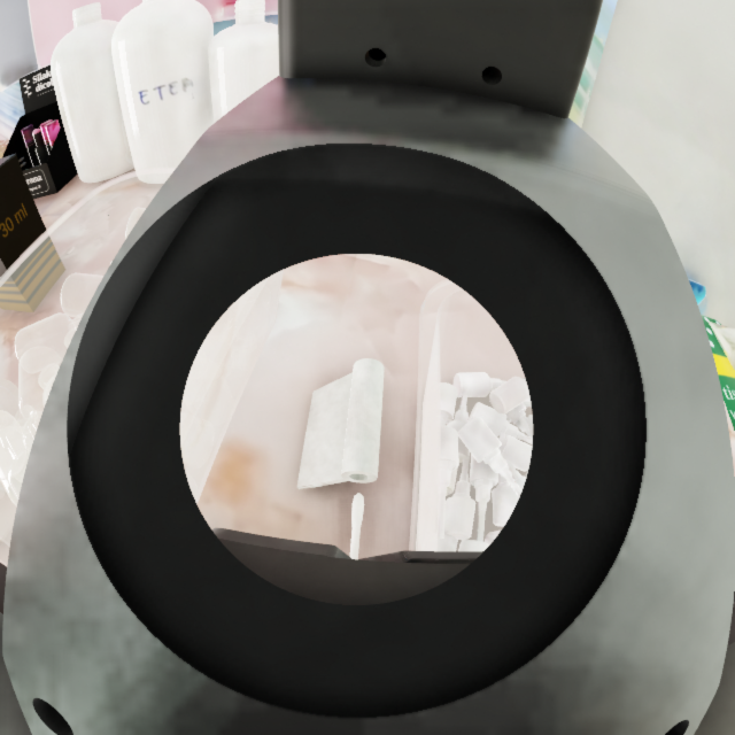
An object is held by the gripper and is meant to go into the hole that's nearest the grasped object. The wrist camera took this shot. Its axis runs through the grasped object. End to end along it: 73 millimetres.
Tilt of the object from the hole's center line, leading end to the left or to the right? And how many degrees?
0°
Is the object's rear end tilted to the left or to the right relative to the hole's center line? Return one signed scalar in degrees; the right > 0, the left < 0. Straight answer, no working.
0
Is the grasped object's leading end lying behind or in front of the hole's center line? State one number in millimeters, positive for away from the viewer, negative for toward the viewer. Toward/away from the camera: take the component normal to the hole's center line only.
4.8
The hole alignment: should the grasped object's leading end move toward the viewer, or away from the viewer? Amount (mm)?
4.8 mm toward
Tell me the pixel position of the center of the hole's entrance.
(359, 477)
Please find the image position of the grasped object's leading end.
(359, 493)
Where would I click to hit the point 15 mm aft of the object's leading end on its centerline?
(355, 534)
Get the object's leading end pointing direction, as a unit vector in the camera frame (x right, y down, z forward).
[0.07, -0.80, 0.59]
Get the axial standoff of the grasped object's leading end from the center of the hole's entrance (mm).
4.6
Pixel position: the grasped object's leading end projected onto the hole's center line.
(358, 489)
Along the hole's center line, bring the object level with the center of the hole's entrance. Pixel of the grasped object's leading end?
(360, 481)
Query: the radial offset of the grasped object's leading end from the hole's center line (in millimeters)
4.8
